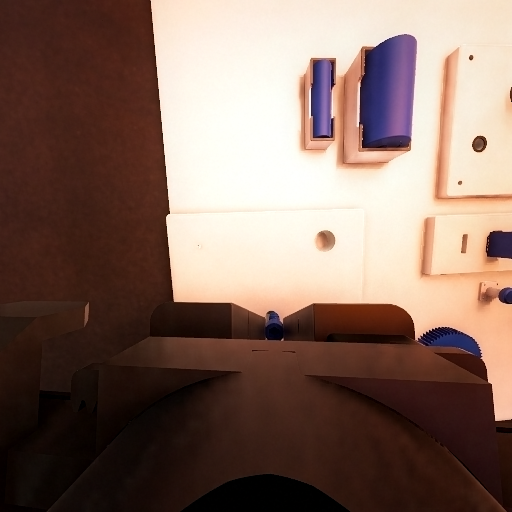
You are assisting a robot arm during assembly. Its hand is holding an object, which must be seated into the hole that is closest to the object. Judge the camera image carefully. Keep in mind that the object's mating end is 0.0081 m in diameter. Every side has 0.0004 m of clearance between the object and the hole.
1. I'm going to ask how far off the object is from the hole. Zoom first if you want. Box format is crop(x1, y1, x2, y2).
crop(230, 270, 330, 370)
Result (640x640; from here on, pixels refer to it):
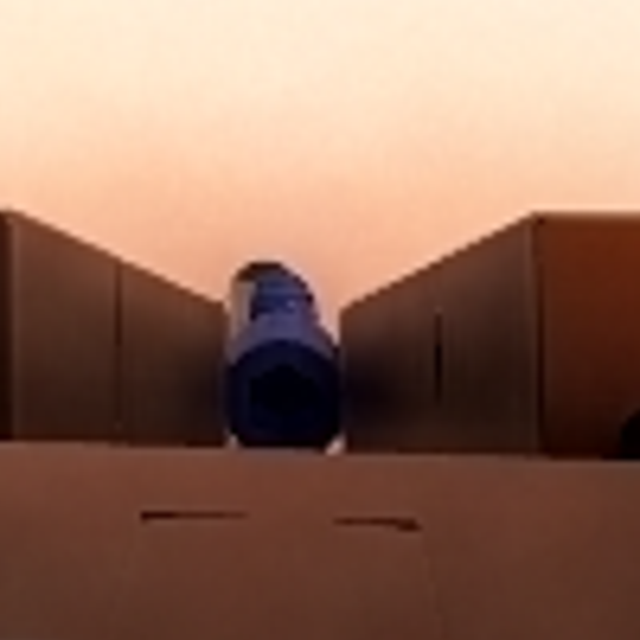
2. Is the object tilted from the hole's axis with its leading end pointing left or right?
right
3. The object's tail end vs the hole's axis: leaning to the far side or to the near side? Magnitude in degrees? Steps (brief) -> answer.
Leading end at (283, 303)
20 mm back along its center line: (283, 367)
If it were straight, that would be at (312, 389)
The difference has a component of 27.5 px to the near side
At about 8.82 px/mm, that's 27.5 / 8.82 = 3.1 mm
Its tail end leans asin(3.1 / 20) = 9° that way, so its leading end points to the far side
Answer: 9 degrees to the near side
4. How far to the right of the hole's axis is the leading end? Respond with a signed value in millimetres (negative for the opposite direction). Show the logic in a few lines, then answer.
Leading end at (283, 303), hole at (263, 295)
Gap along the axis ≈ 2.1 mm
Pushed straight in, it lands at (280, 295)
Its miss has a component of 16.1 px right
Scale that way ≈ 7.96 px/mm
Offset = 16.1 / 7.96 = 2.0 mm
Answer: 2.0
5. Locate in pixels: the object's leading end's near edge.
(273, 271)
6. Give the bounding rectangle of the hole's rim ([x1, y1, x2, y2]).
[228, 261, 298, 329]
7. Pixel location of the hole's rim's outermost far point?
(274, 328)
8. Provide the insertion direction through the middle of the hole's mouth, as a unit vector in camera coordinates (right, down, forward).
[-0.06, -0.11, 0.99]
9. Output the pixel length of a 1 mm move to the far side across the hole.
7.6
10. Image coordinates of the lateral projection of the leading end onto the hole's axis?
(266, 303)
